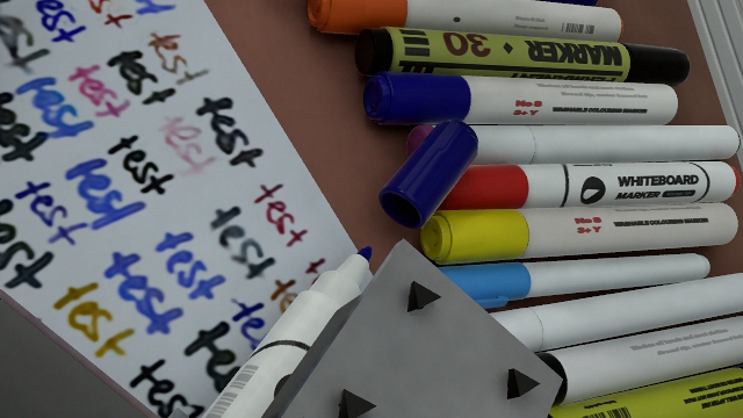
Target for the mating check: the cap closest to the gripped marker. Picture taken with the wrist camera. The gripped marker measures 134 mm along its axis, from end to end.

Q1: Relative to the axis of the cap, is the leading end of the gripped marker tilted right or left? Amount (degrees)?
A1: Left, 2°

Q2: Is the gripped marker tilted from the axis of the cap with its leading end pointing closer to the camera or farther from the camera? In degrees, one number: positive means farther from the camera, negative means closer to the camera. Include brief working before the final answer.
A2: If it were straight, the gripped marker would be seen about 65° from end-on
It's seen about 51° from end-on
Its rear end leans 65 - 51 = 14° closer to the camera, so its leading end points farther from the camera
Answer: 14

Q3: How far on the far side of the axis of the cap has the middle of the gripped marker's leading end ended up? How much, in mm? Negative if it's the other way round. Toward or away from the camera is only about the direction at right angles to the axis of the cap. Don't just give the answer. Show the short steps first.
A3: Leading end at (370, 247), cap at (400, 210)
Gap along the axis ≈ 15.3 mm
Pushed straight in, it lands at (400, 210)
Its miss has a component of 0.3 px farther from the camera
Scale that way ≈ 1.64 px/mm
Offset = 0.3 / 1.64 = 0.2 mm
Answer: 0.2
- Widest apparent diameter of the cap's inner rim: 46 px
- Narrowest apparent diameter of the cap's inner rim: 22 px
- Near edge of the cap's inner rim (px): (407, 201)
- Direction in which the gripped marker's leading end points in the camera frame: [0.46, -0.60, 0.66]
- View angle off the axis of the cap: 61°
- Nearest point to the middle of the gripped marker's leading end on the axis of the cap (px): (370, 246)
